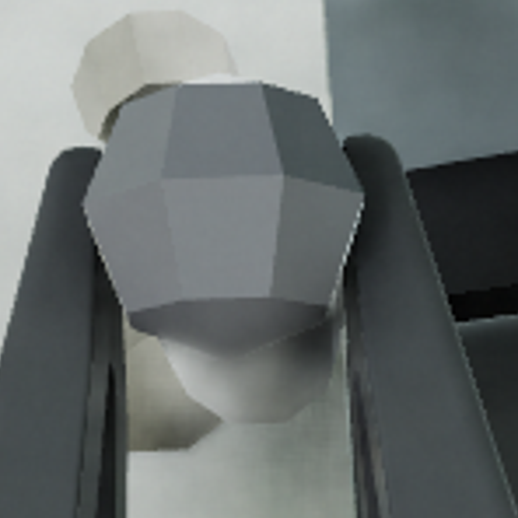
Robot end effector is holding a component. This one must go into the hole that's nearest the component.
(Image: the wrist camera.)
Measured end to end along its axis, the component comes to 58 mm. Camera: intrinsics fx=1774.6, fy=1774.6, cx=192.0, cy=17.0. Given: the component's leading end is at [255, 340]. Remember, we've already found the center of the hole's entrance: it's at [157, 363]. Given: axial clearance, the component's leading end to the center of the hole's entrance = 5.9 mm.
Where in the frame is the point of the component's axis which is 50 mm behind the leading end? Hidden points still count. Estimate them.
[227, 208]
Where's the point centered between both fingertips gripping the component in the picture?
[225, 162]
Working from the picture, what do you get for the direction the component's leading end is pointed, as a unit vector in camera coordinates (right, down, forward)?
[0.07, 0.35, 0.94]
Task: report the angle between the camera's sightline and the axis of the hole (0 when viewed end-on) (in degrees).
19°
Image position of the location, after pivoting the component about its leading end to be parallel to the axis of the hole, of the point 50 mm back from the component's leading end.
[213, 105]
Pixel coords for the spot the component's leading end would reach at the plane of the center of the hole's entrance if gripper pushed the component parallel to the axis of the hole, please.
[258, 360]
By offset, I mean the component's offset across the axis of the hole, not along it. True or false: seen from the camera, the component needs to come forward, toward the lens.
False
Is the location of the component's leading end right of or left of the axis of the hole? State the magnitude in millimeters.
right, 9.5 mm
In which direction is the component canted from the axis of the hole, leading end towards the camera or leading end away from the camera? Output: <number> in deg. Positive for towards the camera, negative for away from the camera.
-9
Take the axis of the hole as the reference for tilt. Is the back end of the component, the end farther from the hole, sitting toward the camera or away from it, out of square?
Toward the camera
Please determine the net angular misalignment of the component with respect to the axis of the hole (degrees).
9°
